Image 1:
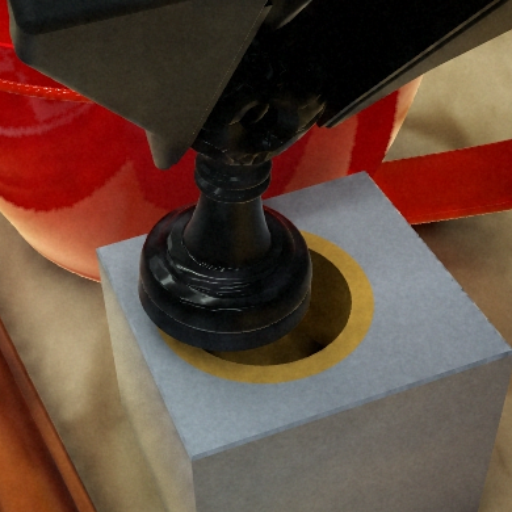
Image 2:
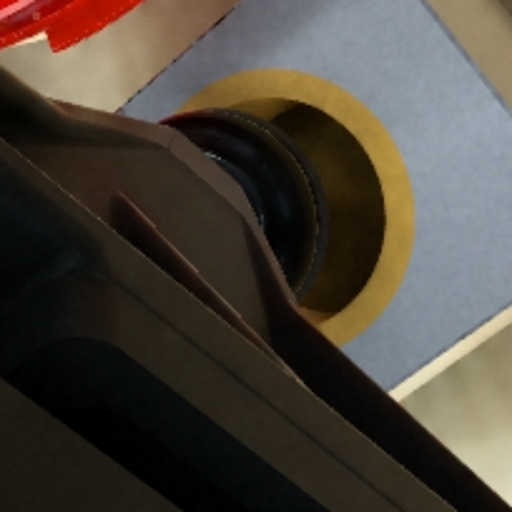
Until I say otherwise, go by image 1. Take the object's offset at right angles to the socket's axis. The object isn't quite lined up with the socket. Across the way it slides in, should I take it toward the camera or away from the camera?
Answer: toward
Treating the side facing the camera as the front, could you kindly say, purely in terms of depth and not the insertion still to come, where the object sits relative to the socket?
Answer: Behind it
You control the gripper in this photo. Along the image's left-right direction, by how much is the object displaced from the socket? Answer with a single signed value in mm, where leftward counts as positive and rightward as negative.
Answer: +6.7 mm
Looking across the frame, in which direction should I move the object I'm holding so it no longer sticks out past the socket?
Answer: To the right.
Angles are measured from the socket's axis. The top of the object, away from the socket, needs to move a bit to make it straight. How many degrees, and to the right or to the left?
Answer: 4.3° to the left
